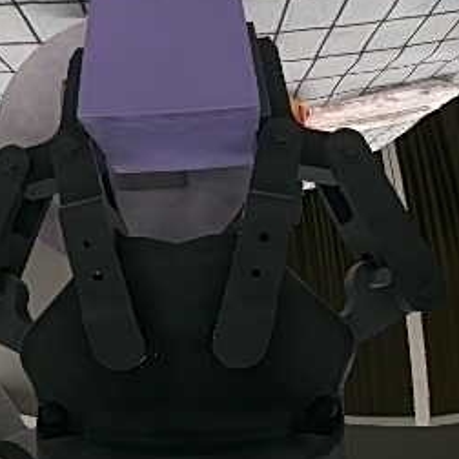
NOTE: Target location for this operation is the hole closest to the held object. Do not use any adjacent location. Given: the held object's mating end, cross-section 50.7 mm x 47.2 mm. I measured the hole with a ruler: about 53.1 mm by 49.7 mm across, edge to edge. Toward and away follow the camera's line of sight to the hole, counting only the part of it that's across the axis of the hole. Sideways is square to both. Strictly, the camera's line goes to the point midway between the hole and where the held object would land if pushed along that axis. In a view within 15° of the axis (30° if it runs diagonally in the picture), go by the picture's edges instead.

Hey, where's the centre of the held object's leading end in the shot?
(181, 114)

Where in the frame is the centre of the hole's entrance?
(119, 132)

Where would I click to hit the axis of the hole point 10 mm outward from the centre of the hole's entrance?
(115, 125)

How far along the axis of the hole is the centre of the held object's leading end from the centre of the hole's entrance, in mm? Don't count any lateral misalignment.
13.2 mm

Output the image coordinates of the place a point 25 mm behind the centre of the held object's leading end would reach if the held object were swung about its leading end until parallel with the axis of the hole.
(178, 92)

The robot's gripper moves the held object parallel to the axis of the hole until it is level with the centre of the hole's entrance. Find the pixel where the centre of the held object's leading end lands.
(183, 123)

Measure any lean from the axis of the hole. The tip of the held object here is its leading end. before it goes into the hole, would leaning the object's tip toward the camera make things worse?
yes

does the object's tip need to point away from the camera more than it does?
yes

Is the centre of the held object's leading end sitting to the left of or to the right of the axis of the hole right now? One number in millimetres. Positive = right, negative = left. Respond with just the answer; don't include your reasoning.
25.6

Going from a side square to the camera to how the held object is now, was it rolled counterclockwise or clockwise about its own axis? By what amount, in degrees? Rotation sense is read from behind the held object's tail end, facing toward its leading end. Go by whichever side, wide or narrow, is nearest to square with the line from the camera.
7° clockwise
